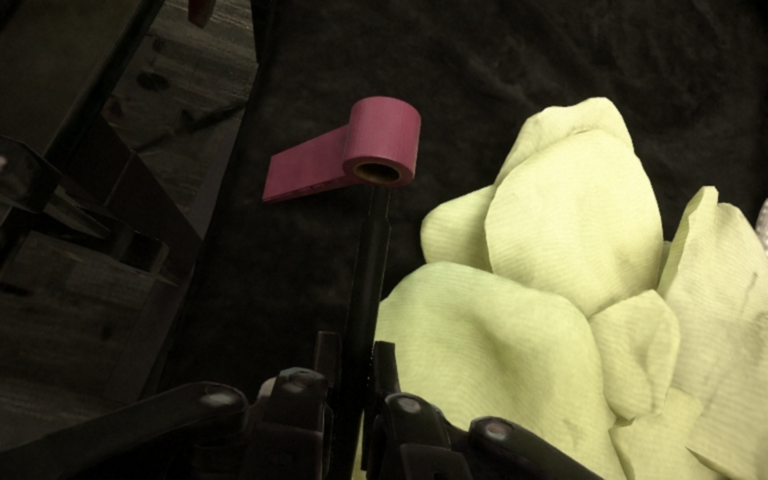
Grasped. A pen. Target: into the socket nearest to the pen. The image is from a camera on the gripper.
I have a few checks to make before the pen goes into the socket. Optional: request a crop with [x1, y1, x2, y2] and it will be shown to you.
[300, 140, 430, 270]
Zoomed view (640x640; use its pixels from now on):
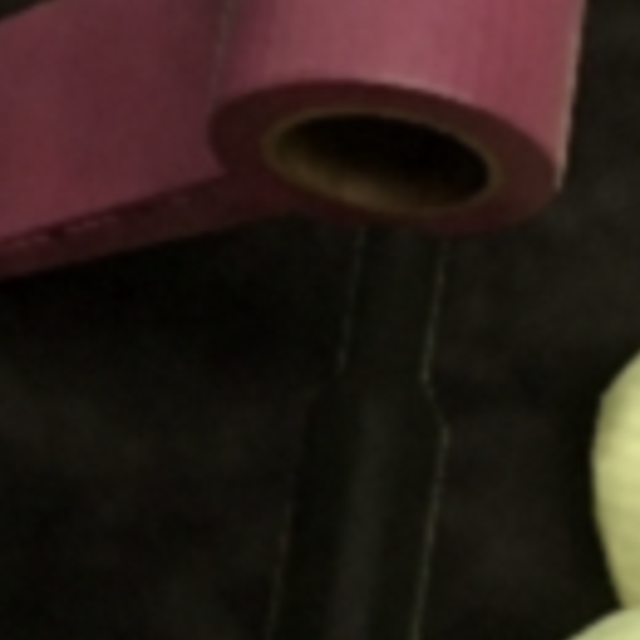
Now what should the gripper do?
Tilt the pen's rear end 8° to the near side, pivoting on its leading end. Shift the pen 2 mm left. Then slide it straight in.
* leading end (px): (403, 236)
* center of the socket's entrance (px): (382, 163)
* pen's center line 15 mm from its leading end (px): (370, 448)
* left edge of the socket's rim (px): (274, 147)
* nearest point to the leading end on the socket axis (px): (373, 224)
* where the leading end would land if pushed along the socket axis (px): (412, 176)
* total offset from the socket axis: 3 mm
